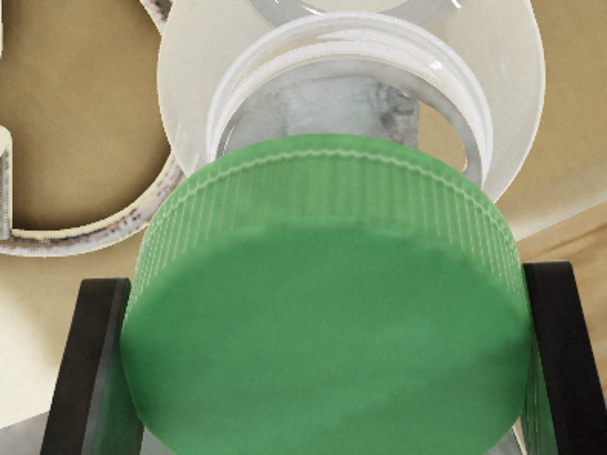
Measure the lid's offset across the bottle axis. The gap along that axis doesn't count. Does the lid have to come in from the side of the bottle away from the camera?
No
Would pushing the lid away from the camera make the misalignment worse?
No
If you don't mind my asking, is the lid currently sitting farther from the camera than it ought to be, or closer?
closer
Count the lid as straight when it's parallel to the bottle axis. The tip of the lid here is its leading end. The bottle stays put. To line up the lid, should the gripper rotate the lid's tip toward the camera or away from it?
Rotate the tip 5° away from the camera.
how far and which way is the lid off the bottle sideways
2.4 mm left
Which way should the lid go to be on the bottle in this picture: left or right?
right
